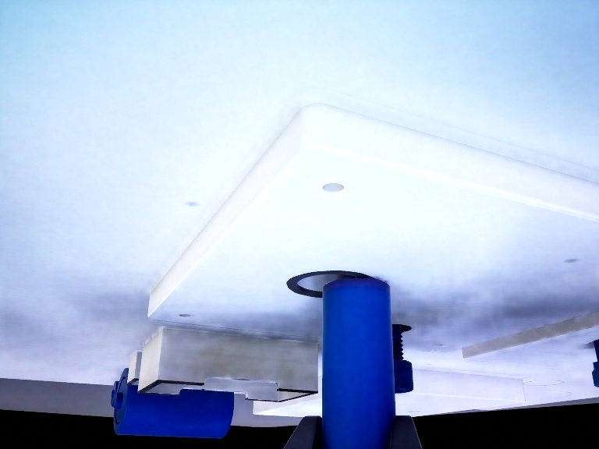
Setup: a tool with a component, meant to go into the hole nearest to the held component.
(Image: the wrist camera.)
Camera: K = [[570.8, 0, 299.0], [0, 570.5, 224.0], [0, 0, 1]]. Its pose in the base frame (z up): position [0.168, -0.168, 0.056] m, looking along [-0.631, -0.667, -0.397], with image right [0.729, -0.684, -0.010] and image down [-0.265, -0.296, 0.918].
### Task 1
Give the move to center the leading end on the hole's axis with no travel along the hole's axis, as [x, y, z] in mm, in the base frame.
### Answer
[-4.4, 3.6, 0.0]
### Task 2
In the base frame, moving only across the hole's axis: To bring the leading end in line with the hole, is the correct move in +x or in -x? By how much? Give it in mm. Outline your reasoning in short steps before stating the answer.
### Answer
Move right ≈ -5.7 mm, along [0.78, -0.63, 0.00]
Move away from the camera ≈ -0.1 mm, along [-0.63, -0.78, 0.00]
x: -5.7 × 0.78 + -0.1 × -0.63 = -4.4 mm
So: -x, 4.4 mm
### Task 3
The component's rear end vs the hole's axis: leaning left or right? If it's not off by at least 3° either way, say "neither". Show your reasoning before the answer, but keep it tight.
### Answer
Leading end at x=356, y=286
30 mm back along its center line: x=359, y=419
If it were straight, that would be at x=360, y=419
The difference has a component of 0.4 px left
At about 4.62 px/mm, that's 0.4 / 4.62 = 0.1 mm
Its rear end leans asin(0.1 / 30) = 0° that way
So: neither
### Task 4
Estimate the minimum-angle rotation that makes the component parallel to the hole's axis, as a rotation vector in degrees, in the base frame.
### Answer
[0, 0, 0]
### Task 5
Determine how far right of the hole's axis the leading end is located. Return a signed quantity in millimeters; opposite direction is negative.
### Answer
5.7
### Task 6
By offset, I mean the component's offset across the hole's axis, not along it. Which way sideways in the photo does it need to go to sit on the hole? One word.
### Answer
left
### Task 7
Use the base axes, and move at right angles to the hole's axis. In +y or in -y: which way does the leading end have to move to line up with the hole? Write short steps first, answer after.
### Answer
Move right ≈ -5.7 mm, along [0.78, -0.63, 0.00]
Move away from the camera ≈ -0.1 mm, along [-0.63, -0.78, 0.00]
y: -5.7 × -0.63 + -0.1 × -0.78 = 3.7 mm
So: +y
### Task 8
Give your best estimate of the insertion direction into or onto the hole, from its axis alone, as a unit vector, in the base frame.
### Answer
[0.00, 0.00, -1.00]
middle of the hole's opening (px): x=332, y=285
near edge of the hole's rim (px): x=331, y=273
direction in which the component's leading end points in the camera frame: [0.01, -0.92, 0.40]
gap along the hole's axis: 0.4 mm
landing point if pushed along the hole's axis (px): x=356, y=285
